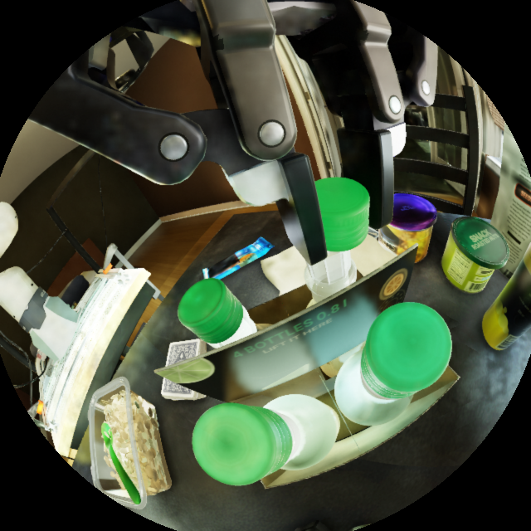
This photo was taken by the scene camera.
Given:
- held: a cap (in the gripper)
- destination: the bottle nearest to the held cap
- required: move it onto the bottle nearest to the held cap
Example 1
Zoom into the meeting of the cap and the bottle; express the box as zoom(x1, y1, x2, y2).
zoom(280, 160, 390, 270)
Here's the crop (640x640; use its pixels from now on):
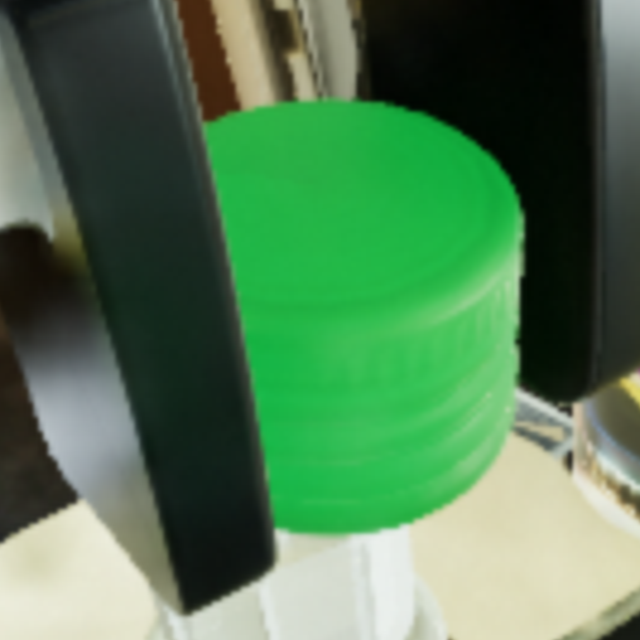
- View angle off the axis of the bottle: 50 deg
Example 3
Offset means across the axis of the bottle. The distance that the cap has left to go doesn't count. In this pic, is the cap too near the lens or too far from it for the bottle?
Too far
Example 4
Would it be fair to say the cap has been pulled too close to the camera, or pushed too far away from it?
pushed
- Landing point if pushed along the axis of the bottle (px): (339, 448)
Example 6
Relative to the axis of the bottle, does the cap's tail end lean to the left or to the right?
Right
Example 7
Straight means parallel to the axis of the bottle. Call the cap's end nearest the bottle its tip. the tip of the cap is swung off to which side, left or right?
left
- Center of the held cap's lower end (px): (332, 408)
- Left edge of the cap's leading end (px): (157, 432)
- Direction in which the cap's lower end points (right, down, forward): [0.31, 0.57, 0.76]
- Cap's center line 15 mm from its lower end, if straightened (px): (297, 216)
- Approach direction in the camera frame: [0.36, 0.68, 0.64]
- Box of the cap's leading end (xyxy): [157, 293, 509, 551]
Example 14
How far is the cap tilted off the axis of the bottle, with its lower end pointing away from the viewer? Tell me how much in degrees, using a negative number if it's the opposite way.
+9
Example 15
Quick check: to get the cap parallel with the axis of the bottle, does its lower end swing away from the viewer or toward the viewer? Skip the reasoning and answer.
Toward
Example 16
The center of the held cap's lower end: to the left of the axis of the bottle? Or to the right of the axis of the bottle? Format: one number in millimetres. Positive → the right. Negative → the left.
+6.0
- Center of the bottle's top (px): (261, 487)
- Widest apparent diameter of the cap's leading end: 352 px
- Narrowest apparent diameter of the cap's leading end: 257 px
